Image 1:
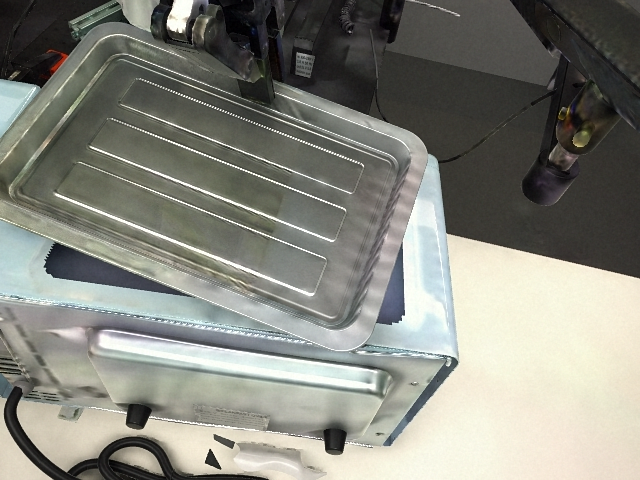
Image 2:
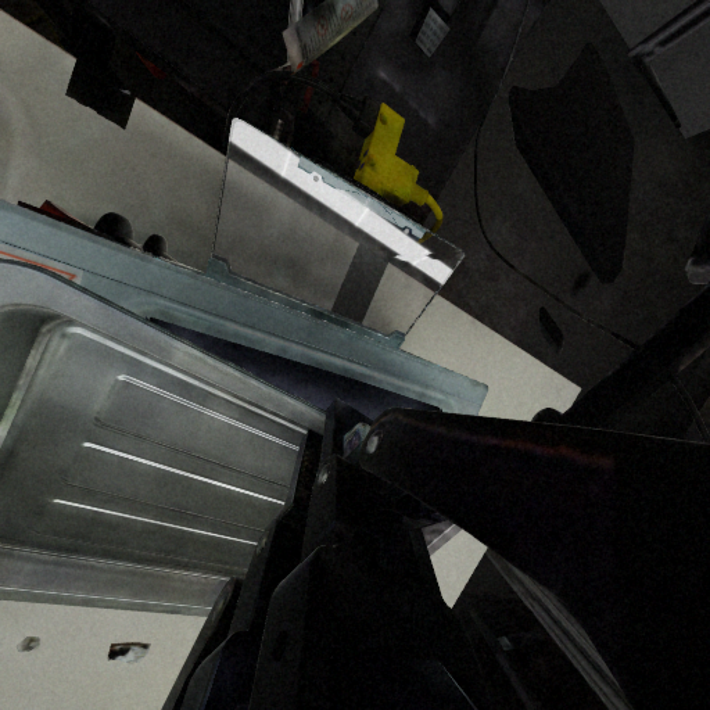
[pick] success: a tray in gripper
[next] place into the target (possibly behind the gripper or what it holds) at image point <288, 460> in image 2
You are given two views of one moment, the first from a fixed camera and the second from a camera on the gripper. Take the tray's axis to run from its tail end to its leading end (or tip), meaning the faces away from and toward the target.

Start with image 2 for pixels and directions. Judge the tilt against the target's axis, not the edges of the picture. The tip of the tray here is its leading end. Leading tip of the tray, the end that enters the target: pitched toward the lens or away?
Toward the lens

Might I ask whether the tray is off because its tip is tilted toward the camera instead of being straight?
Yes

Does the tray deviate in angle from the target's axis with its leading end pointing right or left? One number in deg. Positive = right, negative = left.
3

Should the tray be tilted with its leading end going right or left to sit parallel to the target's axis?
Left

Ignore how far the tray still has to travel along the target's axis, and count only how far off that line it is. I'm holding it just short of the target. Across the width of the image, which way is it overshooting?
To the left.

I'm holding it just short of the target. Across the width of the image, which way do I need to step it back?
To the right.

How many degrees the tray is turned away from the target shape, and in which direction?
14° clockwise

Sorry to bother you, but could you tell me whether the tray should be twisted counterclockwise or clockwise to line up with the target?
Counterclockwise
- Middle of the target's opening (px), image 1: [245, 217]
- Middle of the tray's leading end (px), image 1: [217, 177]
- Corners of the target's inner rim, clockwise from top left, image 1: [116, 126], [400, 171], [405, 329], [37, 278]
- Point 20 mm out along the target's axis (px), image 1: [246, 196]
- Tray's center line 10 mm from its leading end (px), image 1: [216, 168]
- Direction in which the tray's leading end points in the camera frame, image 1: [-0.13, 0.42, 0.90]
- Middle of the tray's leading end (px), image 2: [255, 508]
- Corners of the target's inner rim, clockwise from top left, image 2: [130, 307], [449, 409], [385, 552], [67, 530]
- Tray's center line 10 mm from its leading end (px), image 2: [252, 528]
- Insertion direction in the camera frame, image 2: [-0.27, -0.21, 0.94]
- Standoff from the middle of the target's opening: 38.8 mm
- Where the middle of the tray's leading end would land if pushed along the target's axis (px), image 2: [261, 462]
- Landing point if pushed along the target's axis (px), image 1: [218, 219]
